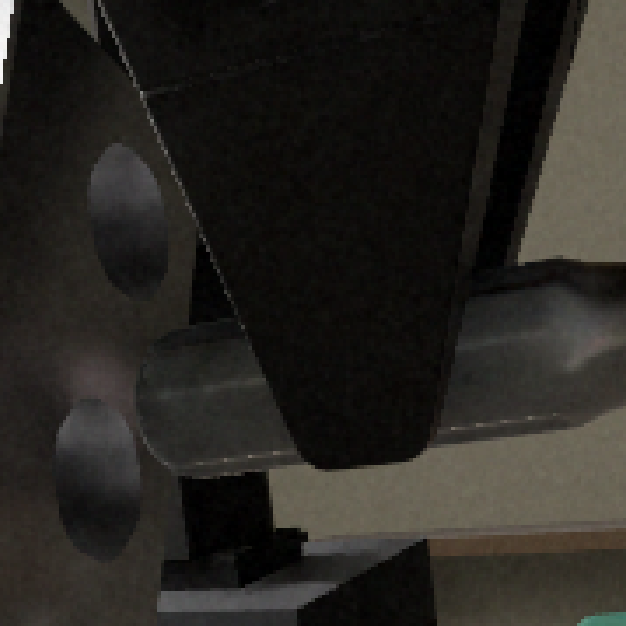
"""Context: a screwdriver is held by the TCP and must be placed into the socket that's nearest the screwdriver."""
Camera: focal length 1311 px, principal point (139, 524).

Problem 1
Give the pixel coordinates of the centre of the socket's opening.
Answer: (99, 479)
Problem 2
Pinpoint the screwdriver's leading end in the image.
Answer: (152, 406)
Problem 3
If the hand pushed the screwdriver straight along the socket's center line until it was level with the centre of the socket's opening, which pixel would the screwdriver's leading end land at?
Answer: (129, 409)
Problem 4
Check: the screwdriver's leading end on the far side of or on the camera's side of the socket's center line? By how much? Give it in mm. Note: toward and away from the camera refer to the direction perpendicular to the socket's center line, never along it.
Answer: 6.8 mm to the far side
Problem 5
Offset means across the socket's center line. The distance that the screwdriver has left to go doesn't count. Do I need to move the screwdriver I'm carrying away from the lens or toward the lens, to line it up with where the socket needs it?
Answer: I need to move it toward the lens.
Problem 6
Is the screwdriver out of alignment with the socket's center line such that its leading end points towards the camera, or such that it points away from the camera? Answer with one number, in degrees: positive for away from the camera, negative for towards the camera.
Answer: -6
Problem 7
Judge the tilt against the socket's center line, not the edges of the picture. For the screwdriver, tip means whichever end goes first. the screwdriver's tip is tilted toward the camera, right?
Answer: yes
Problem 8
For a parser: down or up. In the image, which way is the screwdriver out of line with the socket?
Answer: up
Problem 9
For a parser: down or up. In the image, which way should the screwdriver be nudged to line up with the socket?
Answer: down
